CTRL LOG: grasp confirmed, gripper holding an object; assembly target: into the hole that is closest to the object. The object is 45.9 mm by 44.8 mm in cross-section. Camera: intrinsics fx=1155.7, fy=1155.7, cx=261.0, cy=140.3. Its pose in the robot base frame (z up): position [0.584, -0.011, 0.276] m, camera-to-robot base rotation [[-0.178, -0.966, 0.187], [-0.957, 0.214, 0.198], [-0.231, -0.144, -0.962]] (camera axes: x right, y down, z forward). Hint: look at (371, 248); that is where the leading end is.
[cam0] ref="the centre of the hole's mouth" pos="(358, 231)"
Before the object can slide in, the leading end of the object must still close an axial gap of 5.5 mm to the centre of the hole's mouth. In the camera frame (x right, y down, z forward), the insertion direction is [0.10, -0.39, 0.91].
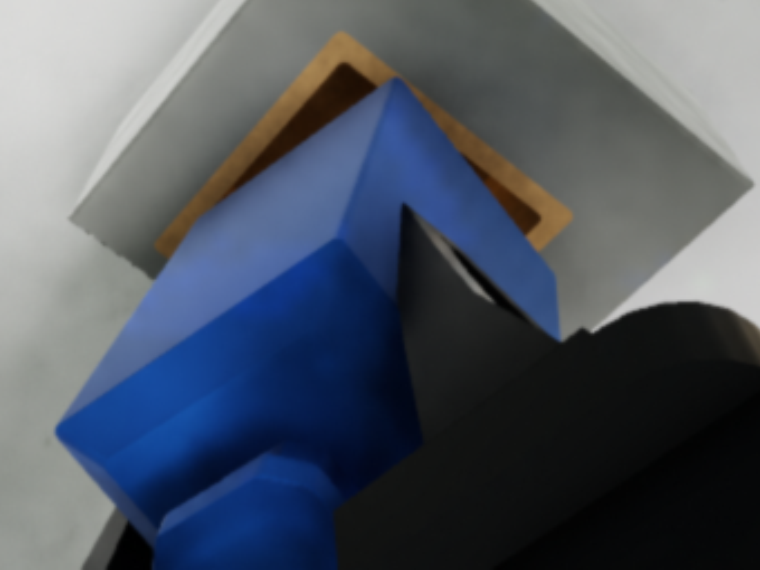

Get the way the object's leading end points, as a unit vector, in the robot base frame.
[0.44, -0.08, -0.90]
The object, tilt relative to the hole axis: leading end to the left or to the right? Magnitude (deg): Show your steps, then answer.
Leading end at (371, 248)
50 mm back along its center line: (329, 395)
If it were straight, that would be at (366, 425)
The difference has a component of 38.2 px to the left
At about 7.45 px/mm, that's 38.2 / 7.45 = 5.1 mm
Its rear end leans asin(5.1 / 50) = 6° that way, so its leading end points to the right
Final answer: Right, 6°
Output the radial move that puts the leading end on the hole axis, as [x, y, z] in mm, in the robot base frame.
[0.9, 2.3, 0.5]
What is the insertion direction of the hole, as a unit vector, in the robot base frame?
[0.53, 0.00, -0.85]
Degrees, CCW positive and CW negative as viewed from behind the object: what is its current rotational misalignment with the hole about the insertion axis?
-12°
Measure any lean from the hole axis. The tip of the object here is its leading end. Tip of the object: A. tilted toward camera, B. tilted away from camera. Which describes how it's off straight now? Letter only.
B
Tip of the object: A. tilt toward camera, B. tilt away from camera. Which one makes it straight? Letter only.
A
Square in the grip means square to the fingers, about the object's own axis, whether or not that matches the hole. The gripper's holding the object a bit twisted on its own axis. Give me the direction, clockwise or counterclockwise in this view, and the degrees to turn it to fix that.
Counterclockwise, 7°
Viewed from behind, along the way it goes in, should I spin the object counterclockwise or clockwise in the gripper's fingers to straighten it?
counterclockwise
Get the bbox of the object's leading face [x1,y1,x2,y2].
[194, 73, 558, 406]
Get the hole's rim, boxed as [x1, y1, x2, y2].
[180, 59, 544, 384]
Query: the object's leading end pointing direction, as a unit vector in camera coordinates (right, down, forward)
[0.20, -0.31, 0.93]
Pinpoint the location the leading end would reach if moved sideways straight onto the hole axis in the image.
(357, 246)
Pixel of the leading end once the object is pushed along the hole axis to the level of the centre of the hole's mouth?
(372, 233)
